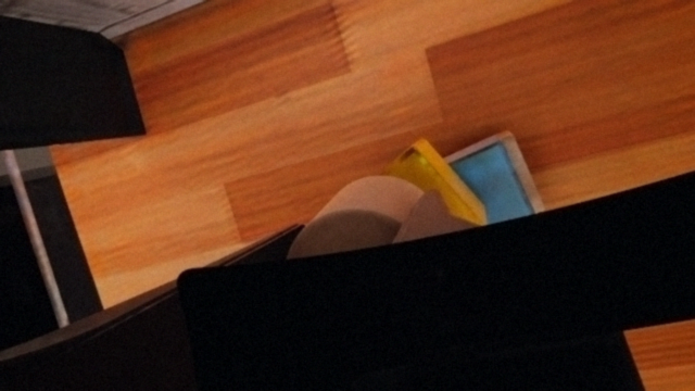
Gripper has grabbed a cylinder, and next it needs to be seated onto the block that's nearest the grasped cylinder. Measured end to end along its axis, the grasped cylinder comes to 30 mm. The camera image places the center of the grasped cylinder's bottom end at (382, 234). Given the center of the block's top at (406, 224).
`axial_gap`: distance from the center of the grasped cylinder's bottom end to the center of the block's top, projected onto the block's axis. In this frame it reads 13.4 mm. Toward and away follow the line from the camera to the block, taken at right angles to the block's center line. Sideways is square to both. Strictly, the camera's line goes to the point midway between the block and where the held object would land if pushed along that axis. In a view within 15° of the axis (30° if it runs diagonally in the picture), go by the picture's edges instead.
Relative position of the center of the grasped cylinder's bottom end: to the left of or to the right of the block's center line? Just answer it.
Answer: Left
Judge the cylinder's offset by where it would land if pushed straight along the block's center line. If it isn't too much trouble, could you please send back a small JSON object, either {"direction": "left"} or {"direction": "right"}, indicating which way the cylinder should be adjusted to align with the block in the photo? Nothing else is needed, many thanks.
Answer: {"direction": "right"}
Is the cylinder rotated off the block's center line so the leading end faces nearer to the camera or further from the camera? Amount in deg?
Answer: Nearer, 3°
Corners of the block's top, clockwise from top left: (329, 218), (412, 144), (490, 231), (401, 300)
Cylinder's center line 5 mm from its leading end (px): (379, 241)
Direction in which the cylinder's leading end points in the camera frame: [0.22, -0.24, 0.95]
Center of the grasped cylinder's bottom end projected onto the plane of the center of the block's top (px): (391, 221)
